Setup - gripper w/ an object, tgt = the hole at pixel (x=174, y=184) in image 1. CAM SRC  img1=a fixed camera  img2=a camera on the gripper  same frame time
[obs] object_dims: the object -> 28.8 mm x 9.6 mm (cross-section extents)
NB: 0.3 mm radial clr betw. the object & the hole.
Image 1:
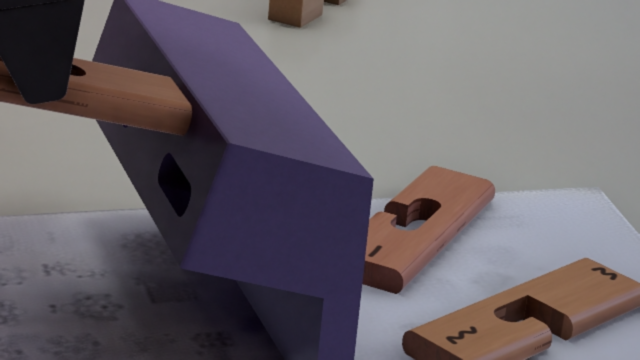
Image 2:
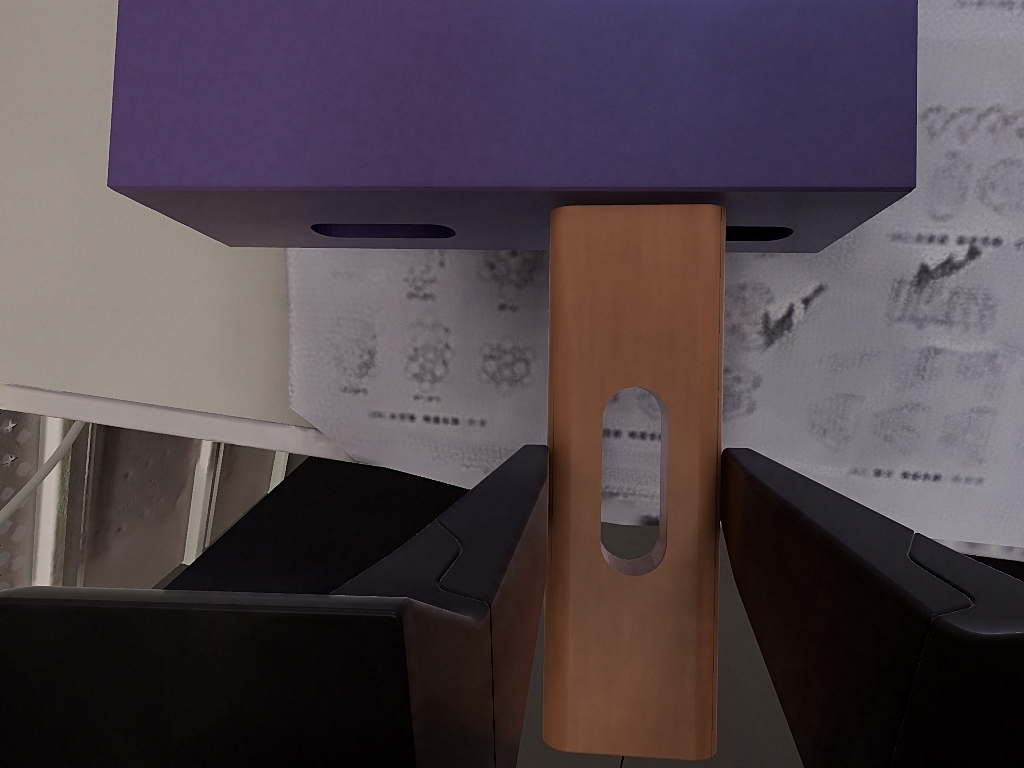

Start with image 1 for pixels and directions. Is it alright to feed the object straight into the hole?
Not yet. Swing the object's rear end 3.1 degrees toward the top of the picture, pivoting on its leading end. Shift the object 0.022 m toward the bottom of the picture and 0.010 m to the near side. Then push it straight in.
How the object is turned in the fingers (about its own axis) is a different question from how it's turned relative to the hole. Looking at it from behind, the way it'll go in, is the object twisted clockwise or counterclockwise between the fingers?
counterclockwise
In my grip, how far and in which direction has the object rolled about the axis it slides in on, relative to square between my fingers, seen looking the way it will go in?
1.8° counterclockwise
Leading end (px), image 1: (175, 105)
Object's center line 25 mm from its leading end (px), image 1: (94, 90)
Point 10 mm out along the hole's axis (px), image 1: (142, 176)
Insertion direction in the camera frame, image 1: [0.87, 0.21, 0.44]
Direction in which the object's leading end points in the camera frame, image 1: [0.89, 0.16, 0.44]
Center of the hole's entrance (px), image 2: (712, 233)
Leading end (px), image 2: (636, 212)
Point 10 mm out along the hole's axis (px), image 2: (711, 285)
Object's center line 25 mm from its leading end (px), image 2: (633, 361)
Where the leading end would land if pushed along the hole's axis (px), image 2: (636, 203)
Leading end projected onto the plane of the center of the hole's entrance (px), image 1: (180, 107)
